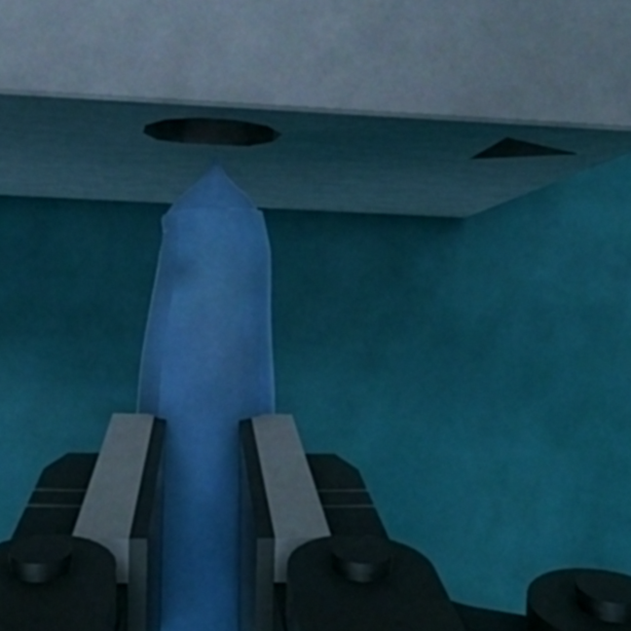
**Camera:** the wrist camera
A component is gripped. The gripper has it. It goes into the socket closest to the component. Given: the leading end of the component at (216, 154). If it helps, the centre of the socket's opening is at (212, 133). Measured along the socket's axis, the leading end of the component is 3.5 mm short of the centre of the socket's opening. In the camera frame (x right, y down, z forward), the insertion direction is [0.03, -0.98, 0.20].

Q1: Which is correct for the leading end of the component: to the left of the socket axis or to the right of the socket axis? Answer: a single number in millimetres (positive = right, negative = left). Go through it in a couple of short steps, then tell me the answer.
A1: Leading end at (216, 154), socket at (212, 133)
Gap along the axis ≈ 3.5 mm
Pushed straight in, it lands at (217, 129)
Its miss has a component of 4.7 px right
Scale that way ≈ 7.34 px/mm
Offset = 4.7 / 7.34 = 0.6 mm
Final answer: 0.6
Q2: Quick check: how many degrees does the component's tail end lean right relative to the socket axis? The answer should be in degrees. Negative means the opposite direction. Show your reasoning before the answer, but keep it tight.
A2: Leading end at (216, 154)
50 mm back along its center line: (198, 551)
If it were straight, that would be at (200, 548)
The difference has a component of 1.4 px left
At about 8.11 px/mm, that's 1.4 / 8.11 = 0.2 mm
Its tail end leans asin(0.2 / 50) = 0° that way
Final answer: 0
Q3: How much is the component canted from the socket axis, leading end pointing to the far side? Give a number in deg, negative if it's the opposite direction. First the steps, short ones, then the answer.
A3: Leading end at (216, 154)
50 mm back along its center line: (198, 551)
If it were straight, that would be at (200, 548)
The difference has a component of 4.1 px to the near side
At about 1.59 px/mm, that's 4.1 / 1.59 = 2.6 mm
Its tail end leans asin(2.6 / 50) = 3° that way, so its leading end points to the far side
Final answer: 3
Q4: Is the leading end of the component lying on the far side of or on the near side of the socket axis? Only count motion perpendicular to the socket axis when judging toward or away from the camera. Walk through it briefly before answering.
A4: Leading end at (216, 154), socket at (212, 133)
Gap along the axis ≈ 3.5 mm
Pushed straight in, it lands at (217, 129)
Its miss has a component of 4.4 px to the near side
Scale that way ≈ 1.58 px/mm
Offset = 4.4 / 1.58 = 2.8 mm
Final answer: near side
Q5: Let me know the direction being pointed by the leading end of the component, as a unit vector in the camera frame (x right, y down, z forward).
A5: [0.04, -0.97, 0.25]
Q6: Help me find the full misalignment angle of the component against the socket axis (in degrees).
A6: 3 degrees
